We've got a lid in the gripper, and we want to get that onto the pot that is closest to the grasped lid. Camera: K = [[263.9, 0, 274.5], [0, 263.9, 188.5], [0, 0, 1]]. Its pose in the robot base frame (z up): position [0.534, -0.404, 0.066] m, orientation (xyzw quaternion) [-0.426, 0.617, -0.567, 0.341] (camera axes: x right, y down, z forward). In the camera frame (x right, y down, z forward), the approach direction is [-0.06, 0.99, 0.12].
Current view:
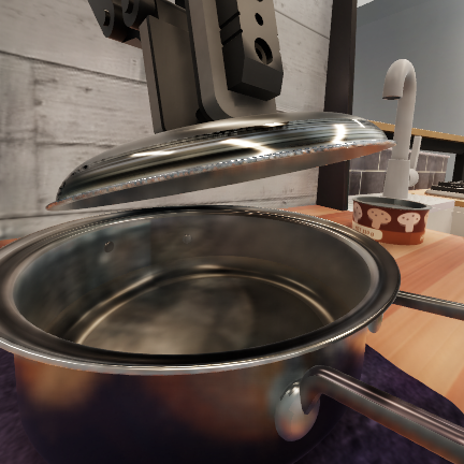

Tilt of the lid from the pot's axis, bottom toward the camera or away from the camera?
toward
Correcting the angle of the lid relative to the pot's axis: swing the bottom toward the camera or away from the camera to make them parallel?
away
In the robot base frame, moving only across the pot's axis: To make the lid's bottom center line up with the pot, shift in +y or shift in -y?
+y
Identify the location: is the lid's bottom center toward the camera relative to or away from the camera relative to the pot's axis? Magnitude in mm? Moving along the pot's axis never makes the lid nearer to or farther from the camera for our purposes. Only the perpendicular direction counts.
4.7 mm away
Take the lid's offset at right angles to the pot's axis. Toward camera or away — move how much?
4.7 mm toward the camera.
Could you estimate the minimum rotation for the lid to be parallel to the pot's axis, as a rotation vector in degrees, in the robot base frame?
[11, -12, 0]
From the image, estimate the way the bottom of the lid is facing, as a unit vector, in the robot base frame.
[-0.20, -0.19, -0.96]
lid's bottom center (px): x=237, y=179
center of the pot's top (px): x=217, y=242
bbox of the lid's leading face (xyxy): [46, 143, 397, 212]
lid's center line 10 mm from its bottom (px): x=231, y=147
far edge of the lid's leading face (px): x=237, y=184
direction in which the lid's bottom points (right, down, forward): [0.19, 0.98, 0.02]
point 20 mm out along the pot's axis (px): x=219, y=175
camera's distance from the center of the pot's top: 8.2 cm
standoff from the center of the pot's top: 18.4 mm
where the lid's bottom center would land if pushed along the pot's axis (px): x=235, y=237
